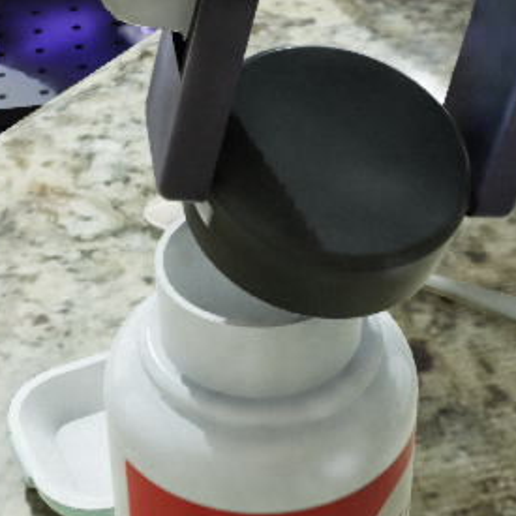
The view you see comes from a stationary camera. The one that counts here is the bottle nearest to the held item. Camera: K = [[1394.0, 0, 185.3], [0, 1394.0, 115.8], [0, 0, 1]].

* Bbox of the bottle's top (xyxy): [155, 195, 362, 327]
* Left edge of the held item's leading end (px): (180, 185)
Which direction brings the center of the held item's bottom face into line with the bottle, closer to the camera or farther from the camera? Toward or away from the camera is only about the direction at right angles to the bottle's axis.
Closer
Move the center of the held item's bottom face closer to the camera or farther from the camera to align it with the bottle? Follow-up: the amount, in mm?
1 mm closer
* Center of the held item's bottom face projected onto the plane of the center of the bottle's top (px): (312, 253)
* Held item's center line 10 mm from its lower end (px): (329, 163)
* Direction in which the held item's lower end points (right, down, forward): [-0.17, 0.63, 0.75]
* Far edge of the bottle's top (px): (260, 194)
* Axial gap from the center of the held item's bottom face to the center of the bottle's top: 9 mm
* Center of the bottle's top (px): (258, 257)
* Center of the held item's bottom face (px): (313, 204)
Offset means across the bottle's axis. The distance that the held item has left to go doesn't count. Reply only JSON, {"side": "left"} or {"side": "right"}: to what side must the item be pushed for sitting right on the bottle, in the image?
{"side": "left"}
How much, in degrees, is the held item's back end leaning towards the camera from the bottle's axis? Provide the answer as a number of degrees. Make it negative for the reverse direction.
+15.8
